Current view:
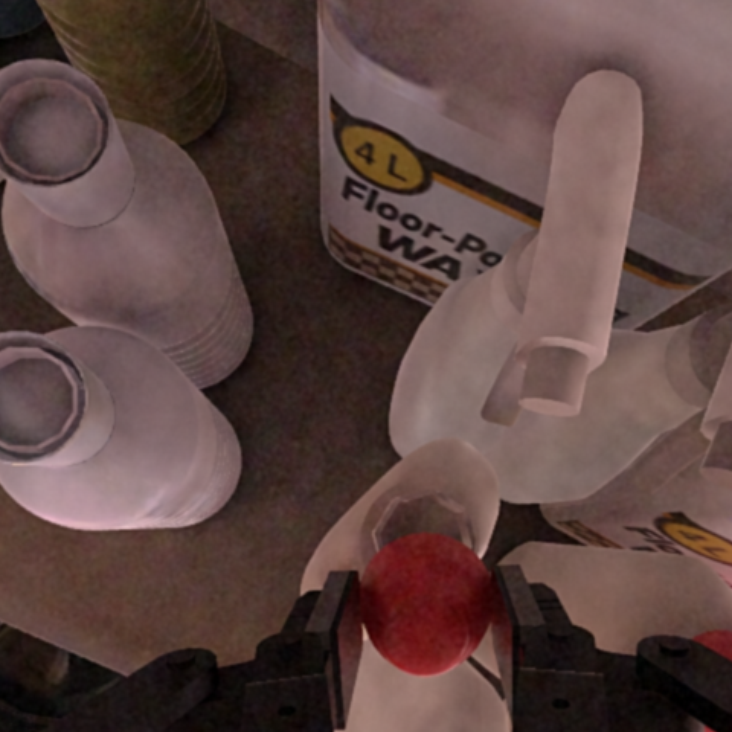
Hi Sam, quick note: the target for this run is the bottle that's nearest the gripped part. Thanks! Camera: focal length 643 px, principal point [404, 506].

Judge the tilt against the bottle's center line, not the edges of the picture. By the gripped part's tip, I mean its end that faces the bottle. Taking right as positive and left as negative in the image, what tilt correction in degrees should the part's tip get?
-9.5°

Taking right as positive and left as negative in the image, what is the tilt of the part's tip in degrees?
9.5°

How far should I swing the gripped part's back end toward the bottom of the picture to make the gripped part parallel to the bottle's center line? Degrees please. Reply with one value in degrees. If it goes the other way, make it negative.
-8.1

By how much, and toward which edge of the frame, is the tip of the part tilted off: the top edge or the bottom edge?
8.1° toward the top edge

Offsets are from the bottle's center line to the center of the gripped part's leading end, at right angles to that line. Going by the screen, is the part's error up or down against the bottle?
The error is down on the screen.

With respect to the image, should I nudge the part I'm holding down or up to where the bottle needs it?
up
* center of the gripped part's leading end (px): [426, 599]
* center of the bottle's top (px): [426, 539]
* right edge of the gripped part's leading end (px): [494, 601]
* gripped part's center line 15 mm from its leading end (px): [425, 615]
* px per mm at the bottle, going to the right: 3.6
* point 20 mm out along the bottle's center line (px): [439, 542]

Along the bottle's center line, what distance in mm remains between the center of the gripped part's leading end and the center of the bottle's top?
Unclear when looking along the axis: probably 2 to 21 mm. A look from the side would help.
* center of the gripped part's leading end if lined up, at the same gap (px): [432, 540]
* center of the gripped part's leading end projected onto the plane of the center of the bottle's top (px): [420, 594]
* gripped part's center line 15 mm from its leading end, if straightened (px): [436, 606]
